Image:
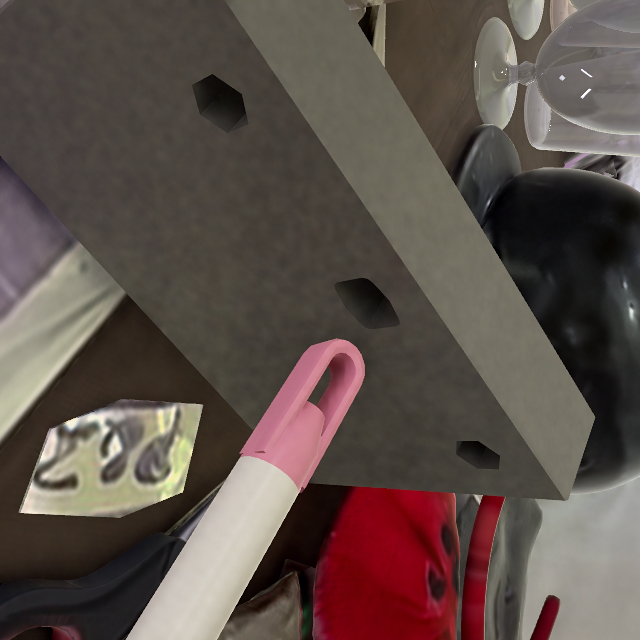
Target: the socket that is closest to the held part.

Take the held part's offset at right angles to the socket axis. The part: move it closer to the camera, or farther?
Farther

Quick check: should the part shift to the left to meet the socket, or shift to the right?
It should shift to the left.
